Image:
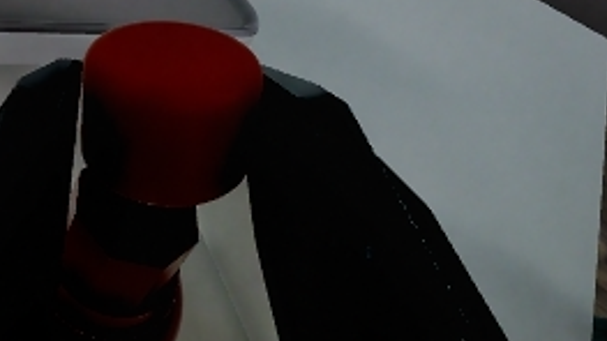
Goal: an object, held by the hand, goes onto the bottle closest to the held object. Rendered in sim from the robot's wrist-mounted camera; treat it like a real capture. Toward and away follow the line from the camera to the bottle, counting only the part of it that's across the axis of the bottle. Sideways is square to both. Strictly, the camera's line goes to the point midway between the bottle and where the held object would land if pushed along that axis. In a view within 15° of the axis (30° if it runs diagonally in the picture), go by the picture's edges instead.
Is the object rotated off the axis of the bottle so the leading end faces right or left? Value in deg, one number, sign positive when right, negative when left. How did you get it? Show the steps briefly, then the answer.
Leading end at (164, 149)
20 mm back along its center line: (173, 53)
If it were straight, that would be at (206, 73)
The difference has a component of 39.4 px left
At about 6.1 px/mm, that's 39.4 / 6.1 = 6.5 mm
Its rear end leans asin(6.5 / 20) = 19° that way, so its leading end points right
So: 19
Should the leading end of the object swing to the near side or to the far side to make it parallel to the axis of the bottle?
far side
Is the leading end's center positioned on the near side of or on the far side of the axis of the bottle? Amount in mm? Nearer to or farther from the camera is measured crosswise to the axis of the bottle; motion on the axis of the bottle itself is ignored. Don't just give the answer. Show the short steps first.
Leading end at (164, 149), bottle at (138, 204)
Gap along the axis ≈ 9.7 mm
Pushed straight on, it lands at (146, 180)
Its miss has a component of 24.2 px to the far side
Scale that way ≈ 4.12 px/mm
Offset = 24.2 / 4.12 = 5.9 mm
So: 5.9 mm to the far side
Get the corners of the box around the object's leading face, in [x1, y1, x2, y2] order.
[81, 105, 248, 207]
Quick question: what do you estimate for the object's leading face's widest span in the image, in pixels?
168
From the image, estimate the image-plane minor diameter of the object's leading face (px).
101
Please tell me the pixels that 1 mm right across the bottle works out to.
5.5
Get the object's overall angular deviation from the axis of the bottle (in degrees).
20
